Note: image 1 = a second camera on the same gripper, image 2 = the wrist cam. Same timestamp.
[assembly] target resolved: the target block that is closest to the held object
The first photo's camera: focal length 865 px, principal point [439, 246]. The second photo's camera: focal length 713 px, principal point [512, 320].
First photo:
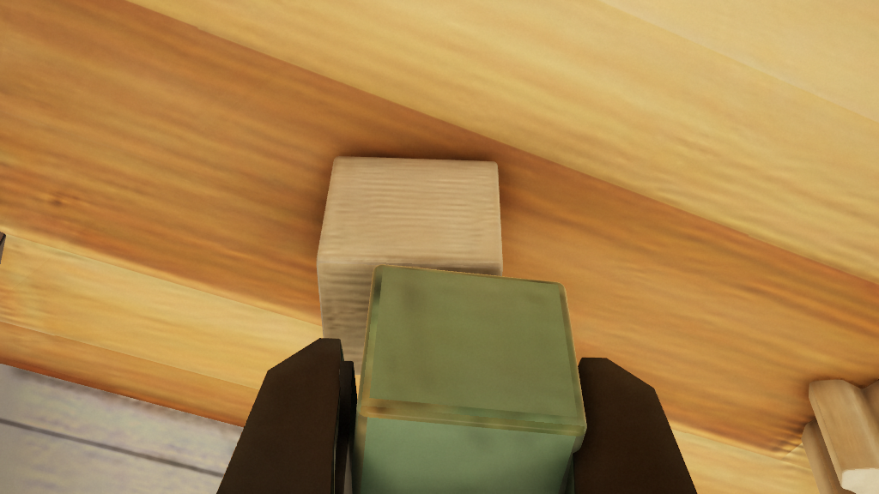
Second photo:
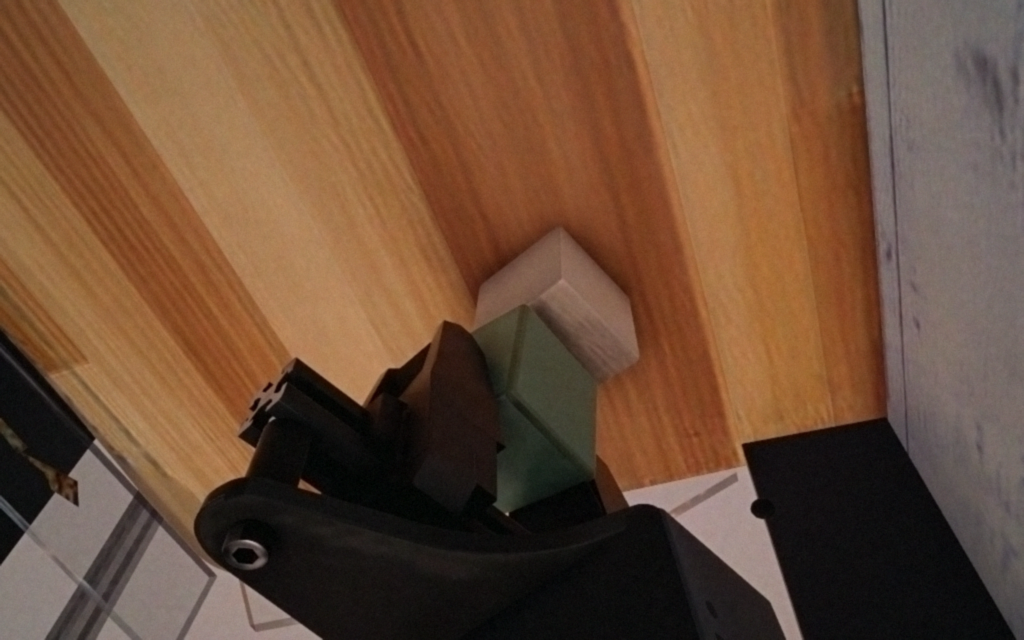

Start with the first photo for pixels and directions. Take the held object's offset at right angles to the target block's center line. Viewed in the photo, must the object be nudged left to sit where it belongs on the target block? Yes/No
Yes
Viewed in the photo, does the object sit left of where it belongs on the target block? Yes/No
No
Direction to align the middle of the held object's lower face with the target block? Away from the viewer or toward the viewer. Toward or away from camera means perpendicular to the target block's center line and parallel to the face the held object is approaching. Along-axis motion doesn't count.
Away
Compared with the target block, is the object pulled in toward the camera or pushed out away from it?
Pulled in
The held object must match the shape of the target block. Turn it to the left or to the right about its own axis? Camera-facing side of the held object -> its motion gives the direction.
Left
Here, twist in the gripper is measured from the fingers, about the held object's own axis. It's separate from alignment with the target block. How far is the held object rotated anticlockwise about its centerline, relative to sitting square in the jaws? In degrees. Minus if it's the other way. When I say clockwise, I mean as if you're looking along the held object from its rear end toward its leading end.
-5
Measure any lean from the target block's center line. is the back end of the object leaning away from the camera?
no
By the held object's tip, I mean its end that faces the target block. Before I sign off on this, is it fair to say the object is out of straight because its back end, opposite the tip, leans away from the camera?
No
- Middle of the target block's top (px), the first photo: [408, 326]
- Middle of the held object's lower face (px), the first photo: [458, 341]
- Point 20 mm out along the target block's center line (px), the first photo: [403, 423]
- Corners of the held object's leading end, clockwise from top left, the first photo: [374, 259], [566, 278], [531, 413], [362, 397]
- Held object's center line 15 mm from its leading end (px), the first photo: [458, 413]
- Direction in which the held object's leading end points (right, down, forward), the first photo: [0.02, -0.61, 0.80]
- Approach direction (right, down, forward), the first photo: [0.02, -0.68, 0.73]
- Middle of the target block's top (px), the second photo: [555, 353]
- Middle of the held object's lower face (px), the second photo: [511, 369]
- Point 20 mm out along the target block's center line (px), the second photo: [556, 408]
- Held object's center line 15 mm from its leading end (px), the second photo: [504, 415]
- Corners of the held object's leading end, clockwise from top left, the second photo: [423, 355], [525, 299], [600, 383], [499, 428]
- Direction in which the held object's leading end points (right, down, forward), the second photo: [0.11, -0.62, 0.78]
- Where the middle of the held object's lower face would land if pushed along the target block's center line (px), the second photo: [513, 347]
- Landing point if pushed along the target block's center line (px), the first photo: [458, 301]
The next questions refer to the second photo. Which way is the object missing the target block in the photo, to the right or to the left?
It's missing it to the left.
